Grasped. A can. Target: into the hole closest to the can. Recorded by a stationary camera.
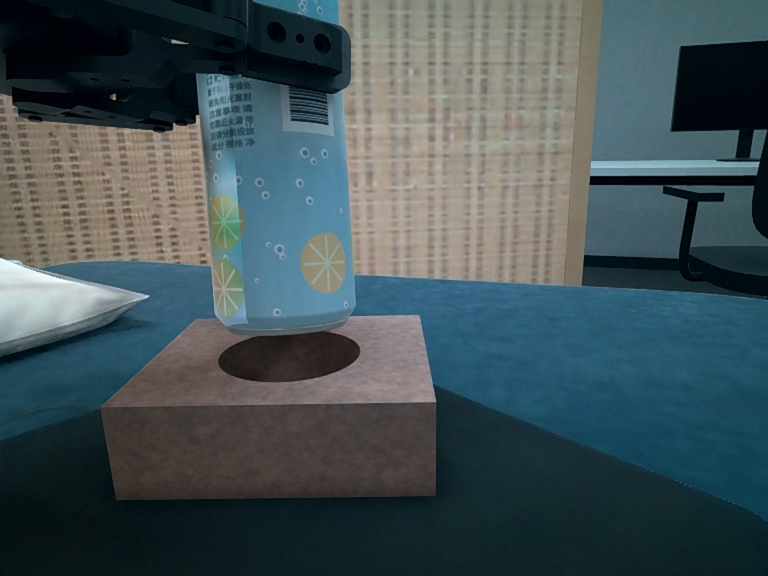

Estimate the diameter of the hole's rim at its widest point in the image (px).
142
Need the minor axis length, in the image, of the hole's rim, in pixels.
51
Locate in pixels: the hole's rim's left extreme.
(218, 359)
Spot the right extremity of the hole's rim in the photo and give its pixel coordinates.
(359, 347)
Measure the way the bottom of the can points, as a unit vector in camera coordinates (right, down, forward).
[0.04, 1.00, 0.08]
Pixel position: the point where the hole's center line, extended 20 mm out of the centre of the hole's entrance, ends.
(287, 306)
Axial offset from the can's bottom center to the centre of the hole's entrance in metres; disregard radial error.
0.0117 m
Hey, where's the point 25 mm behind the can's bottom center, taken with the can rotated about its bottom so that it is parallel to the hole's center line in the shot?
(283, 266)
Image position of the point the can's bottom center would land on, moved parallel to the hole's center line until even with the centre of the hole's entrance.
(289, 352)
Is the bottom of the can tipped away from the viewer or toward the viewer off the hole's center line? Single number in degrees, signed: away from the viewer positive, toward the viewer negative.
-10
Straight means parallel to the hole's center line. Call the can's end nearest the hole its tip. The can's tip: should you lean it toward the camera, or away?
away
